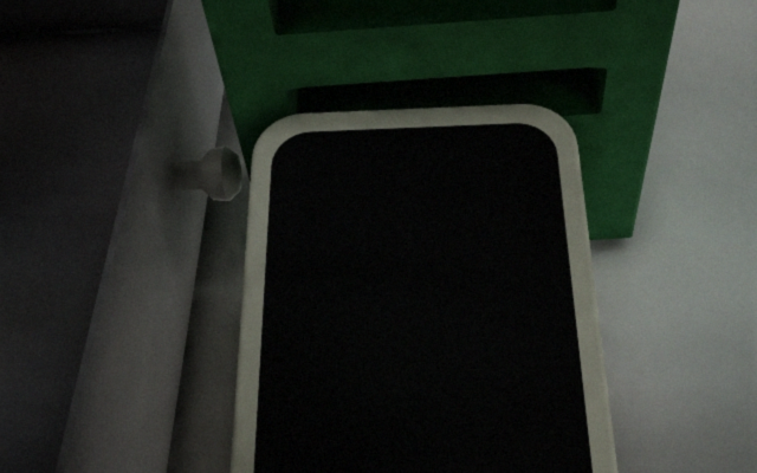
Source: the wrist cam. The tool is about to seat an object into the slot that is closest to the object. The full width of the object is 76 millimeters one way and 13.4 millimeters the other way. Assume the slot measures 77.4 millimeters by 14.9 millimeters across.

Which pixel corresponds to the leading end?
(412, 122)

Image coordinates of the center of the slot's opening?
(446, 101)

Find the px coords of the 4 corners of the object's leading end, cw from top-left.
(279, 112), (546, 101), (540, 131), (288, 141)

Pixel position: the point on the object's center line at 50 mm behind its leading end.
(417, 313)

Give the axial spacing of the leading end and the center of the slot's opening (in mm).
5.5 mm

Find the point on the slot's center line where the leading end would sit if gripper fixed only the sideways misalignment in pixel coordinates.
(447, 115)

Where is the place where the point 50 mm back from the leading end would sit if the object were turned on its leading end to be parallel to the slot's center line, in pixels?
(420, 282)

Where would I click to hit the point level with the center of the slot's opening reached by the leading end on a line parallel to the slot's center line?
(412, 107)

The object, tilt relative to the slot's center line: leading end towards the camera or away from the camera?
Towards

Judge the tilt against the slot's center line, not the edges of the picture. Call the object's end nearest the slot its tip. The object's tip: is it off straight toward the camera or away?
Toward, by 15°.

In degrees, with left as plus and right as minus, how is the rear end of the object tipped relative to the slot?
+2°

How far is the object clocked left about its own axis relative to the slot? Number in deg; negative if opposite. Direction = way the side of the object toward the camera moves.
-1

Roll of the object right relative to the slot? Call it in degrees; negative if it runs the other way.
1

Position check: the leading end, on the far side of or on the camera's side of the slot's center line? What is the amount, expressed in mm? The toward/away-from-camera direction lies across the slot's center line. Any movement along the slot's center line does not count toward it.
Far side, 1.2 mm

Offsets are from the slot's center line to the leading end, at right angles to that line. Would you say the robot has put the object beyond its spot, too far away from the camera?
Yes

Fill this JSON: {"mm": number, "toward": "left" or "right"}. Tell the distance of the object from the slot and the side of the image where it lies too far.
{"mm": 8.5, "toward": "left"}

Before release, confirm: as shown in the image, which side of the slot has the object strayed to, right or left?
Left

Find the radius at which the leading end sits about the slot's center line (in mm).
8.6 mm
